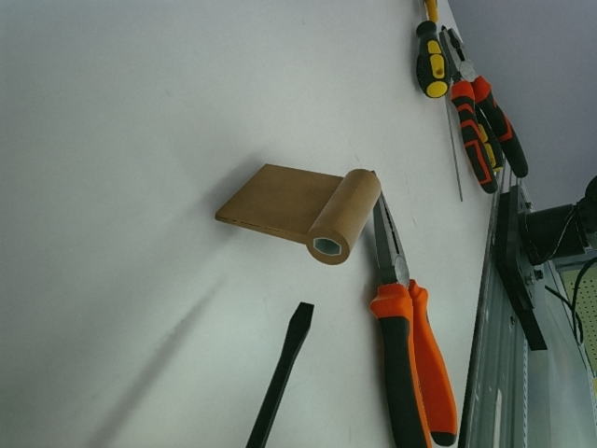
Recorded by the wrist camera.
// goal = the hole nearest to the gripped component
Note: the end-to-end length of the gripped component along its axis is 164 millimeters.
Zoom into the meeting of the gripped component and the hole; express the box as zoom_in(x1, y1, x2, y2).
zoom_in(210, 170, 420, 380)
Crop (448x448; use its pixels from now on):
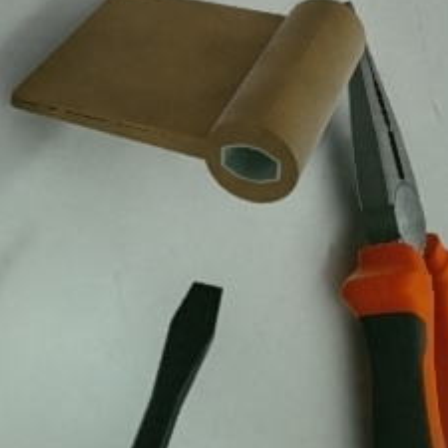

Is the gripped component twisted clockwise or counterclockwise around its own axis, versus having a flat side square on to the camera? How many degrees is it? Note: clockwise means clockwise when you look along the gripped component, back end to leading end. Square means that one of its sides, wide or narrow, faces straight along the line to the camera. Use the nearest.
counterclockwise, 12°

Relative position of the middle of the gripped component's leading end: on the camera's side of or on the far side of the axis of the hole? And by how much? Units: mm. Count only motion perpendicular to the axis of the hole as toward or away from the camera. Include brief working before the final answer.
Leading end at (208, 286), hole at (250, 163)
Gap along the axis ≈ 14.5 mm
Pushed straight in, it lands at (239, 227)
Its miss has a component of 61.0 px away from the camera
Scale that way ≈ 4.42 px/mm
Offset = 61.0 / 4.42 = 13.8 mm
Answer: far side, 13.8 mm

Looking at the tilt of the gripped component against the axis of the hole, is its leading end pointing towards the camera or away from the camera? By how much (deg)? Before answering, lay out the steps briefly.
If it were straight, the gripped component would be seen about 50° from end-on
It's seen about 50° from end-on
Its back end leans 50 - 50 = 0°
Answer: 0°

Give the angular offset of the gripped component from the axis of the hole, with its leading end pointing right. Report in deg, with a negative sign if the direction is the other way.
-7

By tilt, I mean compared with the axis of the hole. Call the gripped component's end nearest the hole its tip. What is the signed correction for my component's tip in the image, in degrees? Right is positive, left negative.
7°
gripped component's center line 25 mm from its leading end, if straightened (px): (140, 410)
